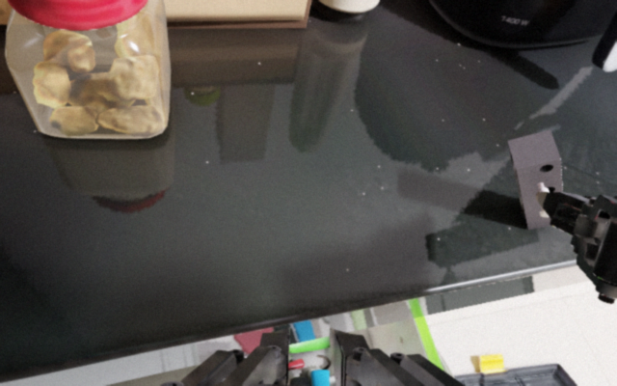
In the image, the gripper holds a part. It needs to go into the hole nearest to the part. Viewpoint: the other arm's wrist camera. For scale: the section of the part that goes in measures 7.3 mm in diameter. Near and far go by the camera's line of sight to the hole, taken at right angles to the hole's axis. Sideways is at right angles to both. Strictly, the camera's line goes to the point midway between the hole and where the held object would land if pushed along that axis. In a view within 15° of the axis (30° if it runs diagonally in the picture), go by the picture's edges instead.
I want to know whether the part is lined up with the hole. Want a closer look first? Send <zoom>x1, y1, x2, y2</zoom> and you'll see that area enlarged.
<zoom>490, 110, 590, 210</zoom>
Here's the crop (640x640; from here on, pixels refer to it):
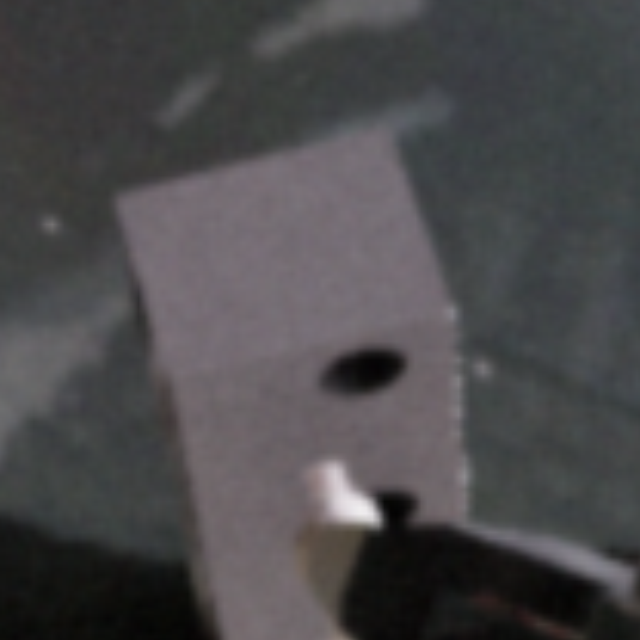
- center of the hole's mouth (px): (362, 373)
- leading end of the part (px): (323, 469)
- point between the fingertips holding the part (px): (326, 548)
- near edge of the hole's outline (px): (355, 352)
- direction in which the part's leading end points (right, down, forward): [0.04, -0.84, 0.55]
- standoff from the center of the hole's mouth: 6.8 mm
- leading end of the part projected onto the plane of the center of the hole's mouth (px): (306, 417)
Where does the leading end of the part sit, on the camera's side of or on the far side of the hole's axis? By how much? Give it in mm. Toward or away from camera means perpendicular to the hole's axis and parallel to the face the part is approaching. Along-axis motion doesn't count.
5.6 mm to the far side
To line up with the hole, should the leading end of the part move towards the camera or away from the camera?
towards
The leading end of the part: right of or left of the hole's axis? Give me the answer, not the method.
left
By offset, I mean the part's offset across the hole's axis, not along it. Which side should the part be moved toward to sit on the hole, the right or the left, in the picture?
right
